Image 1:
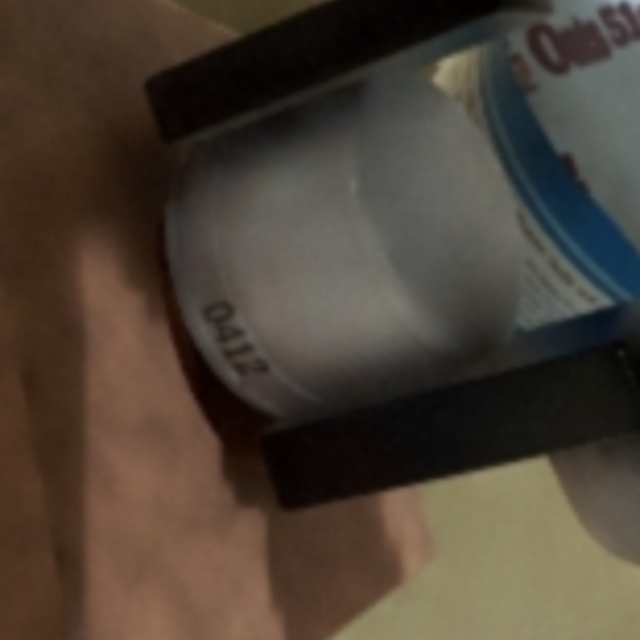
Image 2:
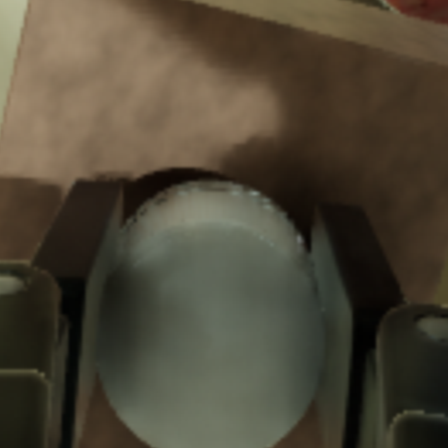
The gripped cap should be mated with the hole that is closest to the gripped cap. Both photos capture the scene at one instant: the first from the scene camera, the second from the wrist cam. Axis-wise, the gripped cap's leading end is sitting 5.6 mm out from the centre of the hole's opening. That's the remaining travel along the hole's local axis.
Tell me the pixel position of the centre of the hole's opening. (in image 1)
[235, 314]
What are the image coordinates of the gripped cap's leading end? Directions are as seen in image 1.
[269, 264]
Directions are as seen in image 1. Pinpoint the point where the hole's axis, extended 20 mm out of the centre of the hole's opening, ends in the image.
[402, 263]
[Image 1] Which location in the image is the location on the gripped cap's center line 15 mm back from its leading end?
[379, 229]
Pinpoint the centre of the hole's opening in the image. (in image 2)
[186, 264]
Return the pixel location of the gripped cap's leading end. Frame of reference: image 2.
[210, 288]
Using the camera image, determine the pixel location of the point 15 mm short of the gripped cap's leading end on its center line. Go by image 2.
[209, 319]
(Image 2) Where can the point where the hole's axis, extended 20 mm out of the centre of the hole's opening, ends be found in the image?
[176, 344]
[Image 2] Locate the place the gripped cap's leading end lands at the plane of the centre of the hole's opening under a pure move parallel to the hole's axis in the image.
[211, 268]
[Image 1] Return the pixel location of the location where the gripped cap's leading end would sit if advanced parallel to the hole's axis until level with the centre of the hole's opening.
[224, 279]
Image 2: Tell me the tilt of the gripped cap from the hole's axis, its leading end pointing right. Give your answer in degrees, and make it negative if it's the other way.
-1
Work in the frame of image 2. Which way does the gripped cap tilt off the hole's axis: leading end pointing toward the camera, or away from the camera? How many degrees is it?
17° away
